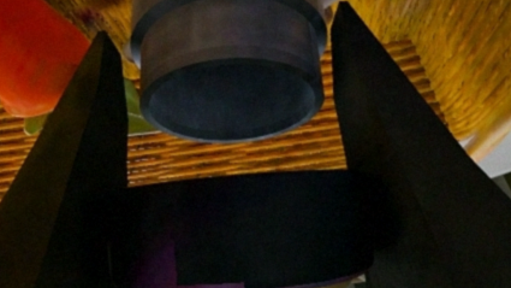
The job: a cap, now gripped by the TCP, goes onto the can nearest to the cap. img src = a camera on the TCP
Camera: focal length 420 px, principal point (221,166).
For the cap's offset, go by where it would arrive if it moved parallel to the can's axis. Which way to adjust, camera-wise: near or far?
Far.
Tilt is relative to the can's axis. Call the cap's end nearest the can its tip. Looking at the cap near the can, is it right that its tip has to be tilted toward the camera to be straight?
No
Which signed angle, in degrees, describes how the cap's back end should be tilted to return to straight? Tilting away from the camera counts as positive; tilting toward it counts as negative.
-13°
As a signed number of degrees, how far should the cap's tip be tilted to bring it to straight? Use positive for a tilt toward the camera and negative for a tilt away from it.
-13°
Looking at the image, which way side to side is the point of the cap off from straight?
Left
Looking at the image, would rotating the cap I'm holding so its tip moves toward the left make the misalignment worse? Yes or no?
Yes
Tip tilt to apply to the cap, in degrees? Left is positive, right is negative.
-2°
